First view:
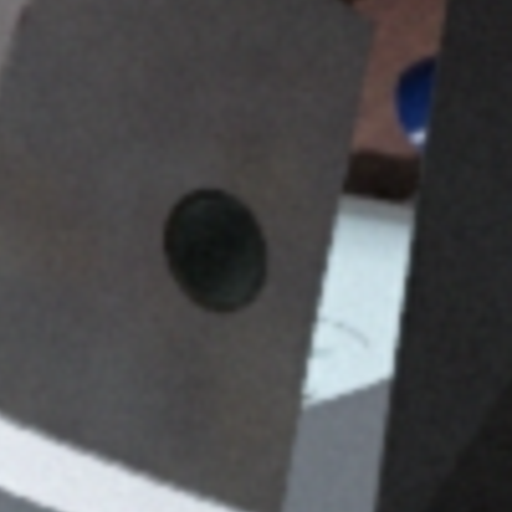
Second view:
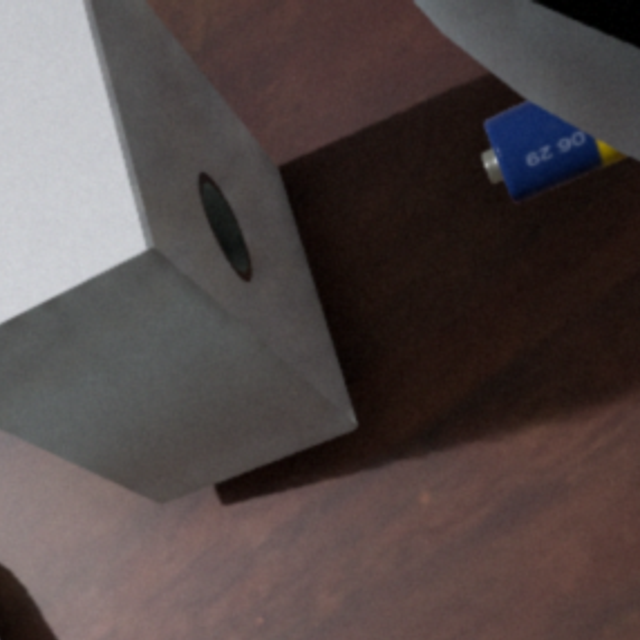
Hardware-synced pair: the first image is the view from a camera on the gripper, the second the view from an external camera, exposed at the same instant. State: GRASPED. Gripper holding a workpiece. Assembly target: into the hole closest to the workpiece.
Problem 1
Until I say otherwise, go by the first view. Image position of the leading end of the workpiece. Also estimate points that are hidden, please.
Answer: [420, 115]
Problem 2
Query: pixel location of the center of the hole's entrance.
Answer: [217, 250]
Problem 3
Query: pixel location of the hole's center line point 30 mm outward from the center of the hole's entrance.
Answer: [398, 193]
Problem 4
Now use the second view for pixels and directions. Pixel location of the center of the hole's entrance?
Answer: [225, 227]
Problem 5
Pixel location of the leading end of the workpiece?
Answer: [486, 169]
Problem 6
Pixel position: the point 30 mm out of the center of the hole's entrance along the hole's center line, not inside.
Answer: [474, 103]
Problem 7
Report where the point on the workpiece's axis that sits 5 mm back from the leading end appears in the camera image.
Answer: [530, 149]
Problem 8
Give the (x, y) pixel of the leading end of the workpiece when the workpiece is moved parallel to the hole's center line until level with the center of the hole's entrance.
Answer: [262, 274]
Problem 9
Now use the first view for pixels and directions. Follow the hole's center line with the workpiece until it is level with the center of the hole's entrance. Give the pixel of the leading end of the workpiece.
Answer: [251, 177]
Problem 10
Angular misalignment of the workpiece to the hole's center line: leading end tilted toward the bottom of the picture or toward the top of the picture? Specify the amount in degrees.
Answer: 1 deg down
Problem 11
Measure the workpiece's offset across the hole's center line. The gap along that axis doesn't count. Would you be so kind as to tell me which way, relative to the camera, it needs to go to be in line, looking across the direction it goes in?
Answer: Toward the camera
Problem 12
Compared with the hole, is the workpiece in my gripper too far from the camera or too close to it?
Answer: It's too far from the camera.
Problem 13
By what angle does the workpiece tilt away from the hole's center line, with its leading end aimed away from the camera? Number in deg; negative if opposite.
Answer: -1
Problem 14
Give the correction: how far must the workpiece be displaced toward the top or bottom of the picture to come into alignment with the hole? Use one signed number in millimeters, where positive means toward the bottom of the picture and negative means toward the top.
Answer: +7 mm
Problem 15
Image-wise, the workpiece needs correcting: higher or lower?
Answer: Lower
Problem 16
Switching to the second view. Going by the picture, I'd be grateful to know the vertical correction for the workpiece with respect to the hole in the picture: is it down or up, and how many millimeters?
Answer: Up, 7 mm
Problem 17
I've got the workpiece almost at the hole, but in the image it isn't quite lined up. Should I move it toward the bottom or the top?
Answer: top
